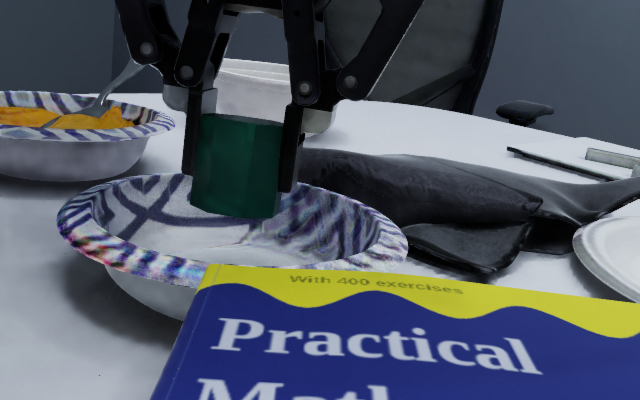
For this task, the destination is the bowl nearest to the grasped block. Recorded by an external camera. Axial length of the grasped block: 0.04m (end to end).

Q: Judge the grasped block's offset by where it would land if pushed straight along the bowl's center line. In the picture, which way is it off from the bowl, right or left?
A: left

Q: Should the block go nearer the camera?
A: No

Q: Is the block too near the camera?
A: Yes

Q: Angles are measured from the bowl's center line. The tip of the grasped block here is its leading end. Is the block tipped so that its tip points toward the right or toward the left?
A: Its tip points toward the left.

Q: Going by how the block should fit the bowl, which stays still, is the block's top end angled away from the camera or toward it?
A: The top end is angled 7 degrees away from the camera.

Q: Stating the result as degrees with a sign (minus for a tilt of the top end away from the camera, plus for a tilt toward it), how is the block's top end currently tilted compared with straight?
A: -7°

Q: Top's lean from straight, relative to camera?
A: 7° away from the camera.
